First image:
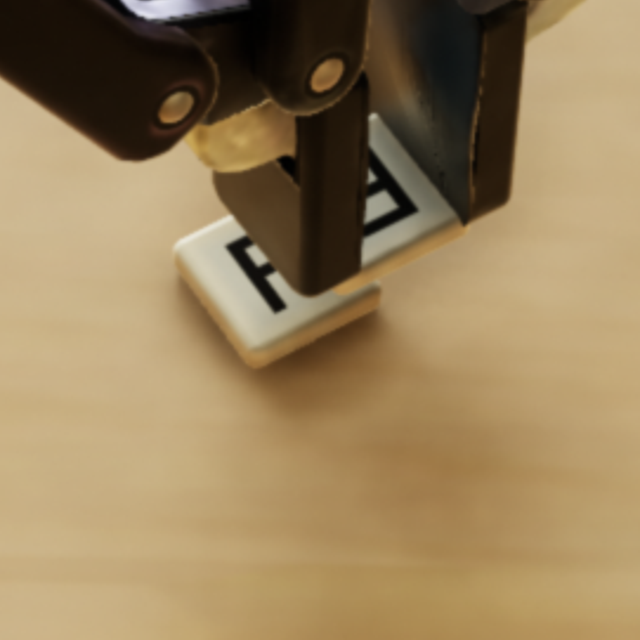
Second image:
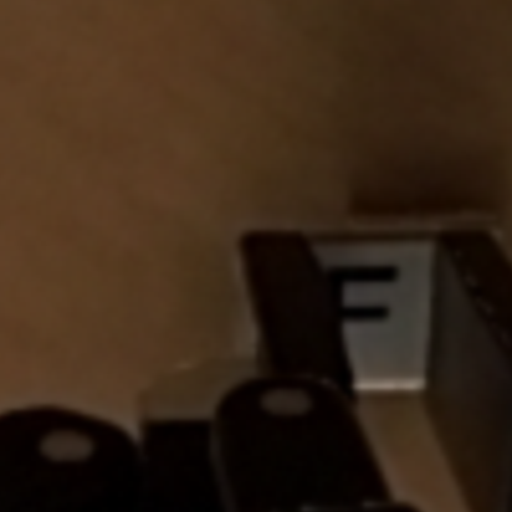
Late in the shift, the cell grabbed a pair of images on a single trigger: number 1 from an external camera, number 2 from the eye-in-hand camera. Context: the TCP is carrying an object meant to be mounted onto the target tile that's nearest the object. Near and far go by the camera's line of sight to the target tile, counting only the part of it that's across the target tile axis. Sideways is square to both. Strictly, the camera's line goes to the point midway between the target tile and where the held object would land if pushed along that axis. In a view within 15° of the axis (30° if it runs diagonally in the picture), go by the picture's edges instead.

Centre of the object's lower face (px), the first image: (362, 211)
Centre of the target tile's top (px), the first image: (278, 265)
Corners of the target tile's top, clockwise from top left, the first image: (168, 241), (301, 175), (388, 288), (253, 357)
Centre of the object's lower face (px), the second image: (355, 301)
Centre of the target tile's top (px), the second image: (424, 297)
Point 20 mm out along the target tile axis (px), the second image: (465, 361)
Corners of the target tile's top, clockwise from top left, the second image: (350, 223), (506, 219), (495, 367), (343, 373)
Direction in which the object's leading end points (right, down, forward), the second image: [-0.04, -0.28, 0.96]
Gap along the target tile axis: 7.0 mm
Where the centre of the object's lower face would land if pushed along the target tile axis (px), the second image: (344, 280)
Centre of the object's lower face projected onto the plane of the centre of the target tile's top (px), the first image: (358, 244)
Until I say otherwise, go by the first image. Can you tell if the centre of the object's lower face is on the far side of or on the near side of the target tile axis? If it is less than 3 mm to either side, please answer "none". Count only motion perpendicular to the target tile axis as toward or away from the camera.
Far side
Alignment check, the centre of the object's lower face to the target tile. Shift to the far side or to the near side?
Near side
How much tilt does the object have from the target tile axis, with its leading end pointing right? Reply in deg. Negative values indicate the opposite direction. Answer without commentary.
0.2
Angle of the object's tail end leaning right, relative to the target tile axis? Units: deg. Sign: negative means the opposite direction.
-0.2
